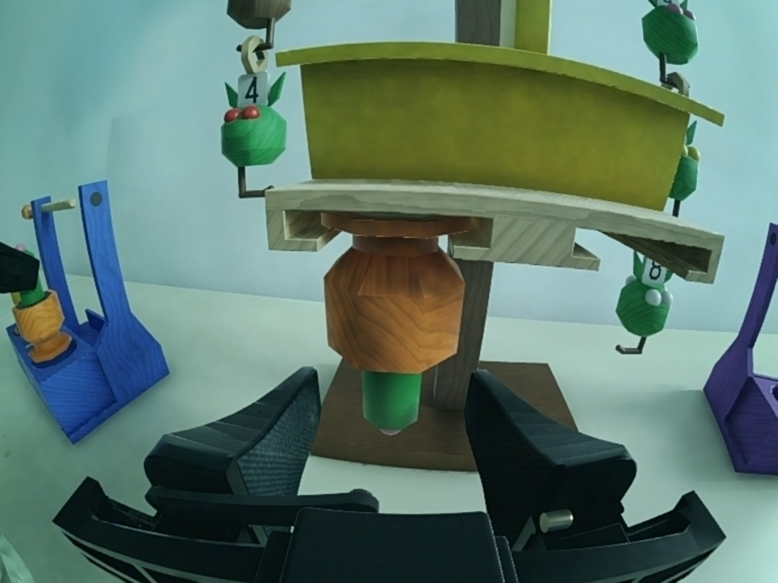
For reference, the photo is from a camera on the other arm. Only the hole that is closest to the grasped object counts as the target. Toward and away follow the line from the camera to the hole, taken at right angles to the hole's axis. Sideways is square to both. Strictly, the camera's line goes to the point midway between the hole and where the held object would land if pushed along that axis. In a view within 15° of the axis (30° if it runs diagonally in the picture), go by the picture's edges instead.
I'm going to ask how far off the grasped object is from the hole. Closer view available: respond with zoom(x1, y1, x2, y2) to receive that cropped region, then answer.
zoom(0, 210, 190, 400)
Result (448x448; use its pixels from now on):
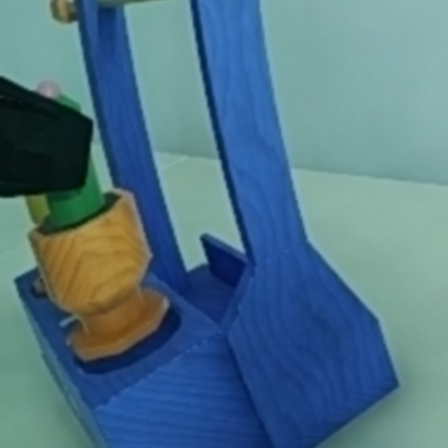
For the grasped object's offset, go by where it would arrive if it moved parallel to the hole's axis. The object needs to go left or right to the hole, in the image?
Right
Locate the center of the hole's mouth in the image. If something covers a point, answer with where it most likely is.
(127, 336)
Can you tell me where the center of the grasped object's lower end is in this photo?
(119, 327)
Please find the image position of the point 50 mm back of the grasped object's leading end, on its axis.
(71, 189)
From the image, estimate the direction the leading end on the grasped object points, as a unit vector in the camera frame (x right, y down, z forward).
[-0.02, 0.92, 0.38]
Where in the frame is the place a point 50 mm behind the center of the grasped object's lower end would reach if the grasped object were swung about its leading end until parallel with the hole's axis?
(72, 189)
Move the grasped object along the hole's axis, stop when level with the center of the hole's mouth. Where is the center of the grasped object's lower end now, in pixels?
(122, 336)
